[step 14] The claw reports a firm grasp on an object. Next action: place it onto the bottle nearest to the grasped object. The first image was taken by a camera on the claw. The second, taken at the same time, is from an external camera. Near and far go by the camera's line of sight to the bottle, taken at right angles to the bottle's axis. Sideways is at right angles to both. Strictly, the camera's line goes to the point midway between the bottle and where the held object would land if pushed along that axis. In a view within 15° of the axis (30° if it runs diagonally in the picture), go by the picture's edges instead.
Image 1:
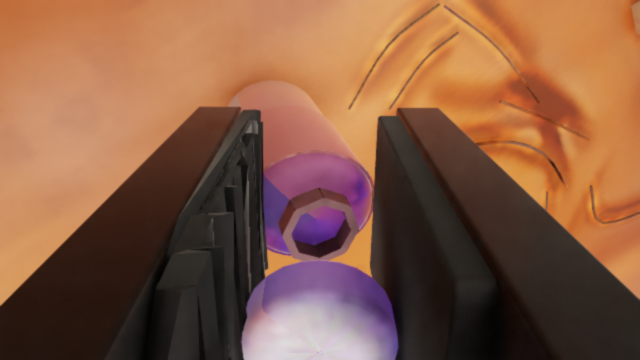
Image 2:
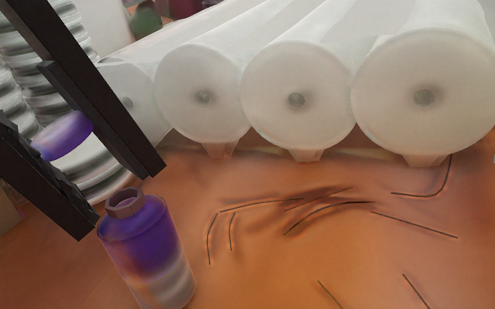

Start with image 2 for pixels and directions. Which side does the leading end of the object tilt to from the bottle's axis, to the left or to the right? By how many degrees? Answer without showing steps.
14° right

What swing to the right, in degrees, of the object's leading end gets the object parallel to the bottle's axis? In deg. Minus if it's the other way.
-14

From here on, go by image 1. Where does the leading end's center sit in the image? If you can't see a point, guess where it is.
(319, 311)

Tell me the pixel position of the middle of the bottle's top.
(321, 232)

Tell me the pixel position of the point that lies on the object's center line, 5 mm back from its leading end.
(319, 338)

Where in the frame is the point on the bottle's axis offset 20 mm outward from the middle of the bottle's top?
(357, 312)

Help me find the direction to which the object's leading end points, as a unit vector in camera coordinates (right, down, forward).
[-0.01, -0.39, 0.92]

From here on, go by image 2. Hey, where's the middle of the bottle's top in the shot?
(123, 197)

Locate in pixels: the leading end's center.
(70, 144)

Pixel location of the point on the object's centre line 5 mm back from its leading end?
(59, 132)

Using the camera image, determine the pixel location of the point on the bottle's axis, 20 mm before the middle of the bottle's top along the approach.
(99, 149)

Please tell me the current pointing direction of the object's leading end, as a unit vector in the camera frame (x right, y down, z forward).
[0.43, 0.73, 0.53]

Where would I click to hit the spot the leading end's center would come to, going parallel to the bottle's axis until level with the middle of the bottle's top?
(101, 201)

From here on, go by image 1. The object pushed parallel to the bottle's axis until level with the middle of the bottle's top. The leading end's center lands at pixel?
(284, 212)

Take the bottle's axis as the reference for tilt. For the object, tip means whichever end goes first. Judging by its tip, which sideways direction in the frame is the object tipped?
Right

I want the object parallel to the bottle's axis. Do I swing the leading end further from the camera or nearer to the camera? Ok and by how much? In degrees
9° nearer

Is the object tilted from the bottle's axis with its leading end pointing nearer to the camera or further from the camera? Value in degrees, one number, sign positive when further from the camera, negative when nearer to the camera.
9
